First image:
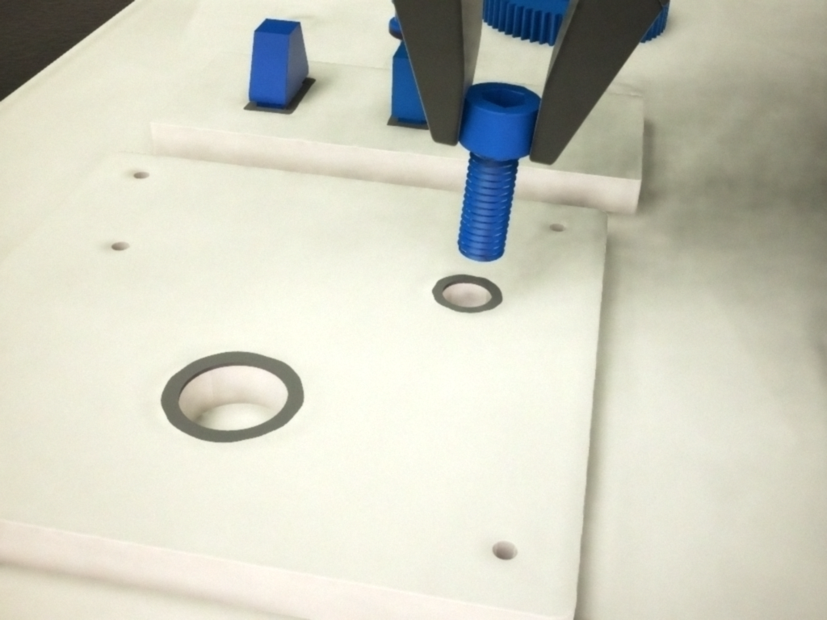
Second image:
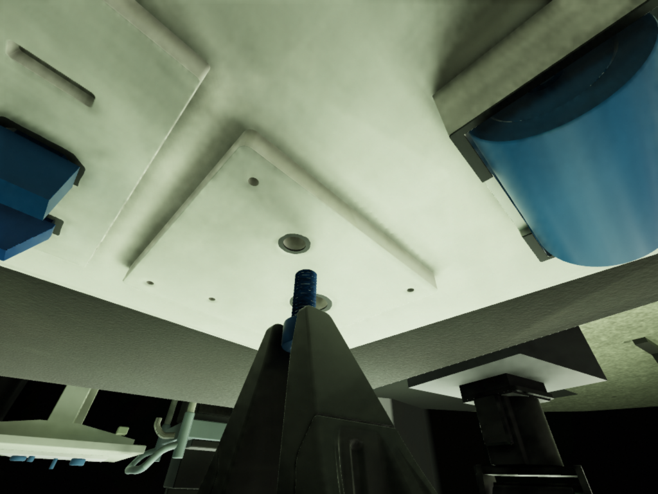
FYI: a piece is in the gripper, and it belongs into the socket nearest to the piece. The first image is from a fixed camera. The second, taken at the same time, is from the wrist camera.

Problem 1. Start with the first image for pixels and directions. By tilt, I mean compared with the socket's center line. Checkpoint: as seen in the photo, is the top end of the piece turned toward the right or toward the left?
right
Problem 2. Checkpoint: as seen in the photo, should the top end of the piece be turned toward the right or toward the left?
left
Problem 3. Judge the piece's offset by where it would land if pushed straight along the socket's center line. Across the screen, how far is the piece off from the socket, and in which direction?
1.7 mm to the right
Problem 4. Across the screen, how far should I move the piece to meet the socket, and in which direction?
1.7 mm to the left
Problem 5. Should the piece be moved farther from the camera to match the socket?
Yes
